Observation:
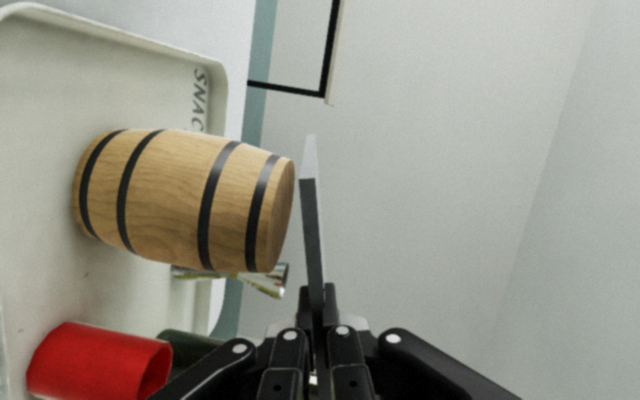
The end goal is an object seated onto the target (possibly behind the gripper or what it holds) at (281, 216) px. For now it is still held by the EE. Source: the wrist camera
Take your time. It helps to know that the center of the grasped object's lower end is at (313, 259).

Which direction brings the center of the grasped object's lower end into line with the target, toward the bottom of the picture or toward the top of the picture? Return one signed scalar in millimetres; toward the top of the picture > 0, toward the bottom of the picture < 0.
+23.9
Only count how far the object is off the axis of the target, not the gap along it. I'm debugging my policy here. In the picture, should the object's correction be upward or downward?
Upward
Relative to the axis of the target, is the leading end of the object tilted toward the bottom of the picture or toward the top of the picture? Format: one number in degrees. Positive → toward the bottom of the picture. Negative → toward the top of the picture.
+15
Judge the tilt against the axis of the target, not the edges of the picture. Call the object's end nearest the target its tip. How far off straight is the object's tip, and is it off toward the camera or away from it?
2°, toward the camera
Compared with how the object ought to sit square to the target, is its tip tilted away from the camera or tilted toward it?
Toward it
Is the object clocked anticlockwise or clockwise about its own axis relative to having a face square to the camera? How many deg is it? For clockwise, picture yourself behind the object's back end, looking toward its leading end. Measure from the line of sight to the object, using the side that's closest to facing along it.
27° anticlockwise
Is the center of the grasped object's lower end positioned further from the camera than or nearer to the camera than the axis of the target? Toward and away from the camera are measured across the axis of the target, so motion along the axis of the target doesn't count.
nearer
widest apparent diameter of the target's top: 116 px
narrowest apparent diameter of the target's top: 20 px
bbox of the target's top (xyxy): [265, 160, 294, 273]
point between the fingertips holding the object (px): (318, 301)
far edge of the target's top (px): (289, 220)
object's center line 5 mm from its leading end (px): (321, 259)
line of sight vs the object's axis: 88°
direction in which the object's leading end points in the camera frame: [-1.00, 0.07, 0.01]
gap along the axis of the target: 27.8 mm
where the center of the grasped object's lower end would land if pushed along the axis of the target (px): (270, 251)
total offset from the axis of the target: 27.8 mm
